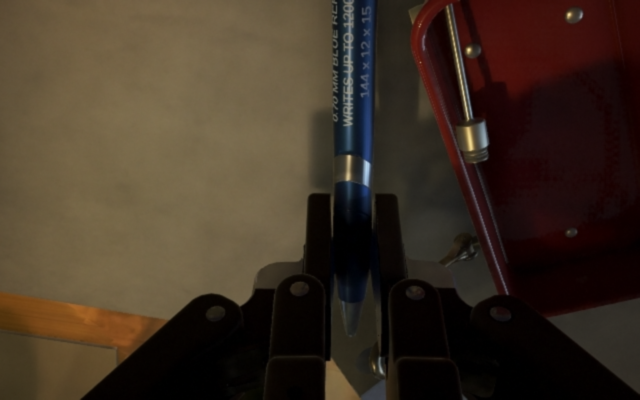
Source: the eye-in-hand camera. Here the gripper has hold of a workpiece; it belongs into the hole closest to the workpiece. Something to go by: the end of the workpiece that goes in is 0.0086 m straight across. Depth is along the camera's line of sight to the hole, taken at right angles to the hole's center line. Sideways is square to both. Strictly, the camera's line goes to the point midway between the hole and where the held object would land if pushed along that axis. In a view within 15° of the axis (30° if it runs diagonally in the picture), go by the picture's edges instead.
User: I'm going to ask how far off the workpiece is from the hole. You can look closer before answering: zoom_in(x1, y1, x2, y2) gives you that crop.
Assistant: zoom_in(260, 250, 410, 400)
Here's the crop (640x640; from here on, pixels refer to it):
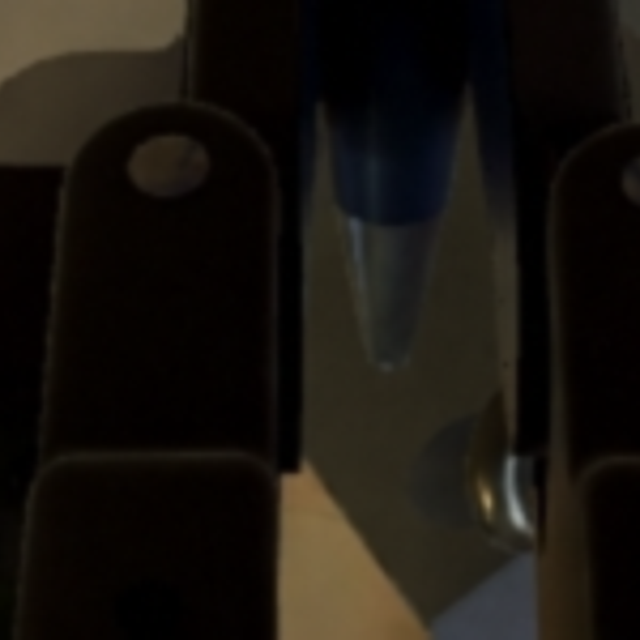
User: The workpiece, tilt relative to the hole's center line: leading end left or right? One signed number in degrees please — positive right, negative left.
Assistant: -26
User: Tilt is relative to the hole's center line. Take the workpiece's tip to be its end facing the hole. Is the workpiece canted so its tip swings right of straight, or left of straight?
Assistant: Left
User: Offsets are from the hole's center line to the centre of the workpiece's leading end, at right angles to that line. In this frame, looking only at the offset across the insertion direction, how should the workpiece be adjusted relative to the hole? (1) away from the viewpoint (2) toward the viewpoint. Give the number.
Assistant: 2
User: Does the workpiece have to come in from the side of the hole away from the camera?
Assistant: Yes
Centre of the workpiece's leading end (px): [388, 360]
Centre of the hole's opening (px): [471, 469]
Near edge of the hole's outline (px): [500, 513]
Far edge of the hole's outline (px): [444, 427]
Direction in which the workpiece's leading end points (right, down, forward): [0.01, 0.89, 0.45]
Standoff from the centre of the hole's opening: 8 mm
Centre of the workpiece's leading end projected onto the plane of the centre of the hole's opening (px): [432, 427]
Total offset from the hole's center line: 6 mm
